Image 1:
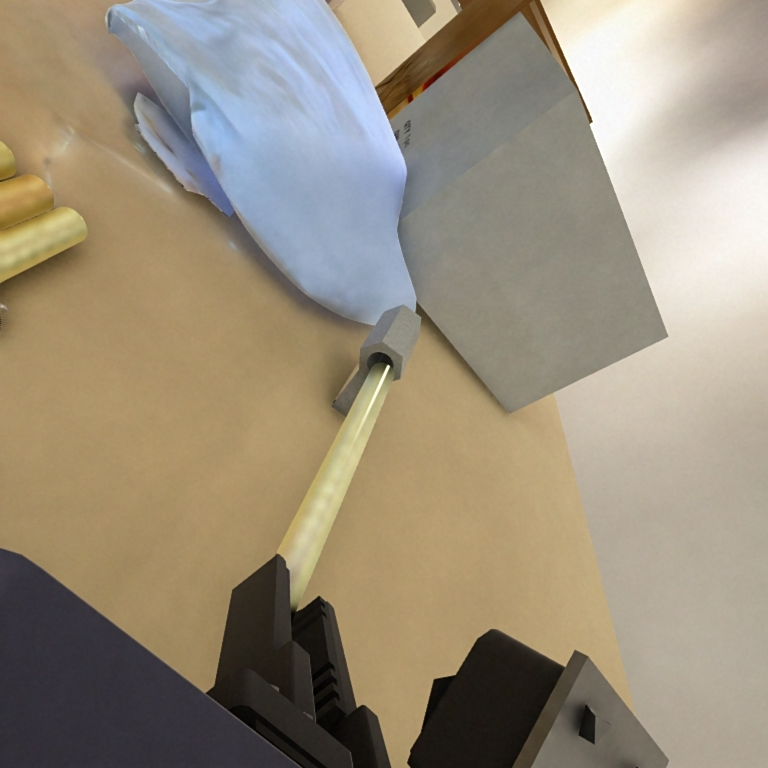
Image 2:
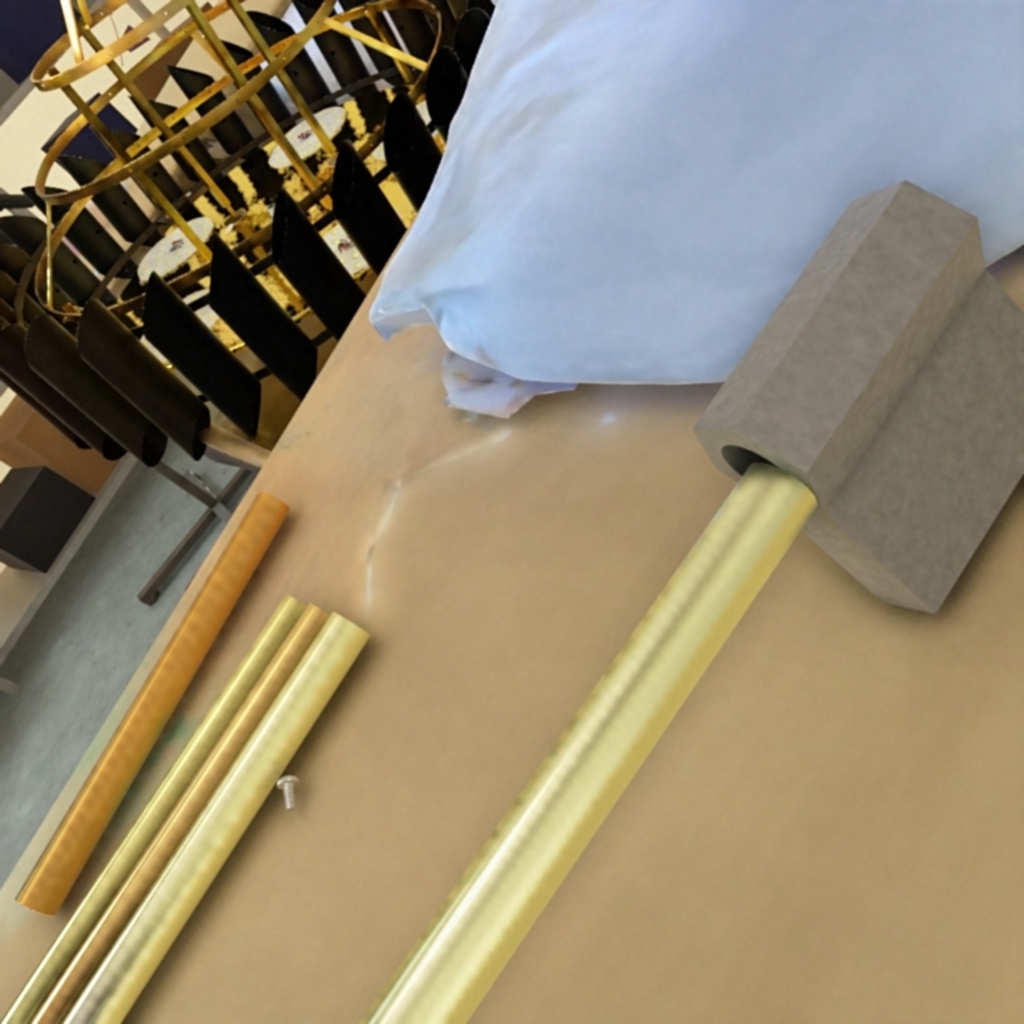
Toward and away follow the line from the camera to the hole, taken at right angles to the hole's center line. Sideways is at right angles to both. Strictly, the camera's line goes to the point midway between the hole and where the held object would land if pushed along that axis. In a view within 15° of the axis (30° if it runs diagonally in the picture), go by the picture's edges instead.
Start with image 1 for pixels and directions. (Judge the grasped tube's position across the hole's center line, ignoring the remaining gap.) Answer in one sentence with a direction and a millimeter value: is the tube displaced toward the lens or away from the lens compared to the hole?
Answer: It is displaced 4 mm away from the lens.
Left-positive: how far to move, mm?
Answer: 3 mm
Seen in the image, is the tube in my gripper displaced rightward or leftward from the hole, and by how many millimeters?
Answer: Rightward, 3 mm
